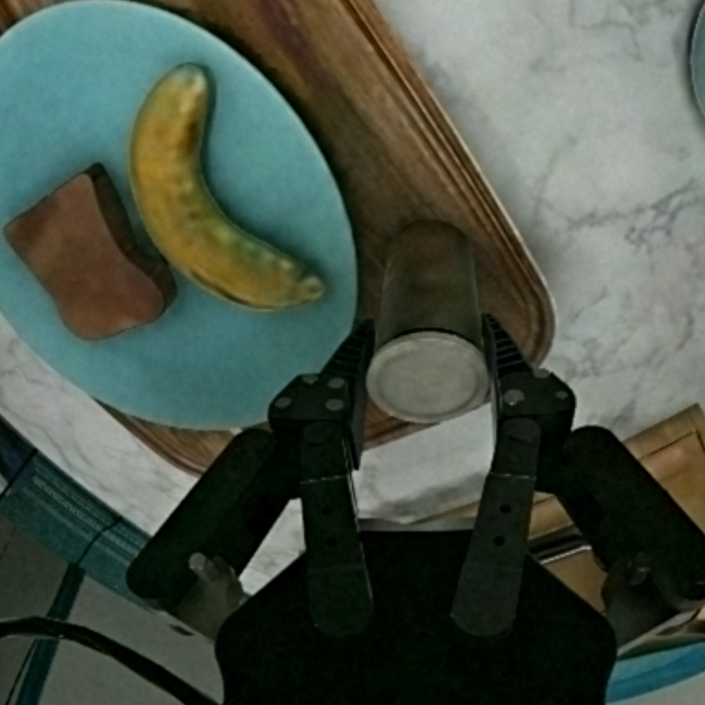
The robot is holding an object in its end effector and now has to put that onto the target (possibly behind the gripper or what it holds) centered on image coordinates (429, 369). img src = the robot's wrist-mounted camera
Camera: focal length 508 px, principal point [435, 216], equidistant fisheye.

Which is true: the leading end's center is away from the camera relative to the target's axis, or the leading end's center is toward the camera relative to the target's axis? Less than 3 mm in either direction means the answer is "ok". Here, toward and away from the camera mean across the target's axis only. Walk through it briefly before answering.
Leading end at [428, 375], target at [429, 369]
Gap along the axis ≈ 2.8 mm
Pushed straight on, it lands at [428, 370]
Its miss has a component of 1.1 px away from the camera
Scale that way ≈ 2.03 px/mm
Offset = 1.1 / 2.03 = 0.5 mm
Answer: ok

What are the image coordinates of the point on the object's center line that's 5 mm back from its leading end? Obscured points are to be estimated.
[428, 385]

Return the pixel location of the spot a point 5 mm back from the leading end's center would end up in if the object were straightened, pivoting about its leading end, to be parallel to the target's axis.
[428, 385]
